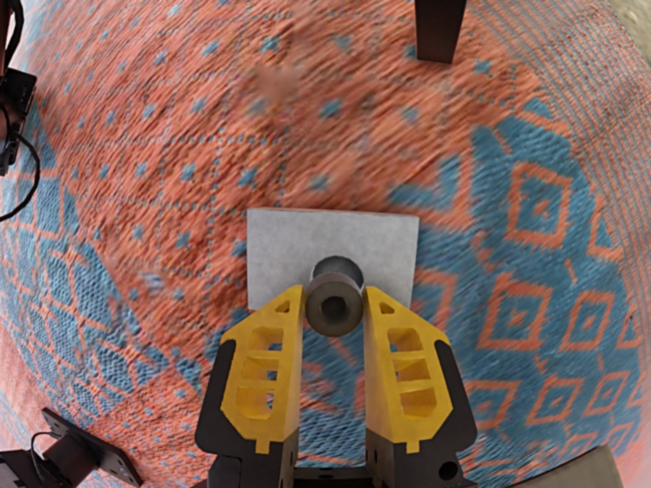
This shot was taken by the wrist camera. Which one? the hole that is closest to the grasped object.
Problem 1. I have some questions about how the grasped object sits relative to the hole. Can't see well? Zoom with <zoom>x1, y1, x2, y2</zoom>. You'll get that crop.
<zoom>290, 240, 420, 370</zoom>
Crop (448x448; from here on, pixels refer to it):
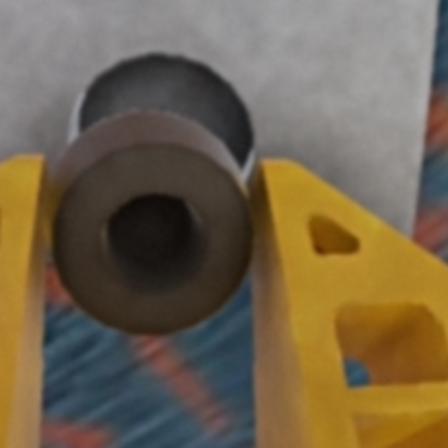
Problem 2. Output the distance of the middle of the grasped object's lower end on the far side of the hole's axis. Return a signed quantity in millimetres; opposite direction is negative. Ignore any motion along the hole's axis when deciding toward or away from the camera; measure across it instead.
2.9
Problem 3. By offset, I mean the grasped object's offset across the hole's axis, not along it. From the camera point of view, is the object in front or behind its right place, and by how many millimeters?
Behind, 2.9 mm
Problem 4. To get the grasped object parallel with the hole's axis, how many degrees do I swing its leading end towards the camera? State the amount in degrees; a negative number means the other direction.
6
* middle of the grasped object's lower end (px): (144, 209)
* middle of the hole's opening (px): (160, 145)
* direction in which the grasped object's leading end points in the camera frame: [-0.06, -0.11, 0.99]
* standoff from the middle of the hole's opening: 17.9 mm
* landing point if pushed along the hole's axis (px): (158, 165)
